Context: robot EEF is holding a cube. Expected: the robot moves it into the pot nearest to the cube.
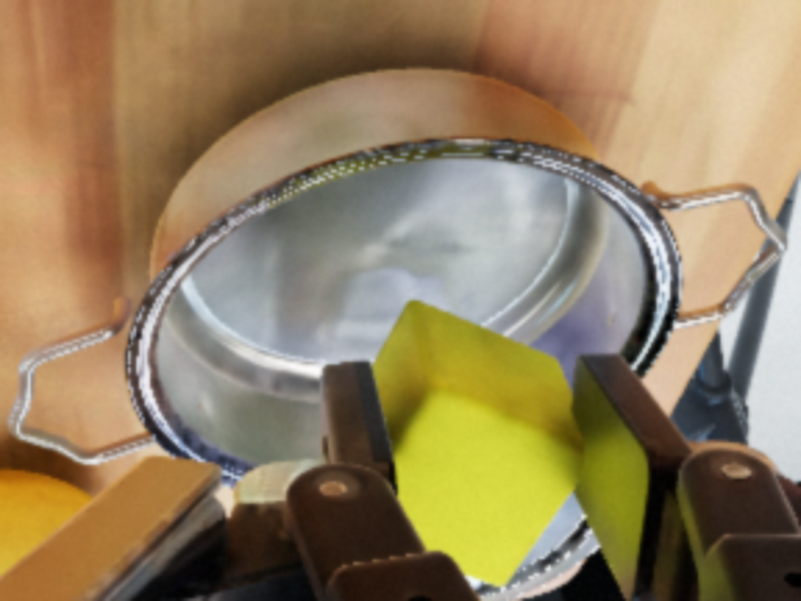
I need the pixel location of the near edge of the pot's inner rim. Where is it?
[358, 163]
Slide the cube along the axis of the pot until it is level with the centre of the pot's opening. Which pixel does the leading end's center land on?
[433, 349]
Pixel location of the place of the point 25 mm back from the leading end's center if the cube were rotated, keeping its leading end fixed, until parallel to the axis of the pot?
[478, 521]
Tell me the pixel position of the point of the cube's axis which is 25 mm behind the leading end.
[467, 480]
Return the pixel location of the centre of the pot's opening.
[412, 357]
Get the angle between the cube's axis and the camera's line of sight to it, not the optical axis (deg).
32.3°
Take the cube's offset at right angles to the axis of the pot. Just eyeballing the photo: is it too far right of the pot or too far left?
It's too far right.
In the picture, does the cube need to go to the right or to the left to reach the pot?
It needs to go to the left.
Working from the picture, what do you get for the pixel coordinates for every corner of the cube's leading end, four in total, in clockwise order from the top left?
[409, 292], [560, 356], [477, 486], [331, 432]
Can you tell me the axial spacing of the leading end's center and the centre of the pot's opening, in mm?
10.0 mm
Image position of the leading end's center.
[445, 394]
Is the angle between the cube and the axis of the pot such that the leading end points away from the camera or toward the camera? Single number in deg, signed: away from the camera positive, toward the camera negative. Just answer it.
23.7
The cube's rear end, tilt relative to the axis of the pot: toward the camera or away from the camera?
toward
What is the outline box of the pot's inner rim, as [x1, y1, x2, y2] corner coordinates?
[135, 148, 671, 500]
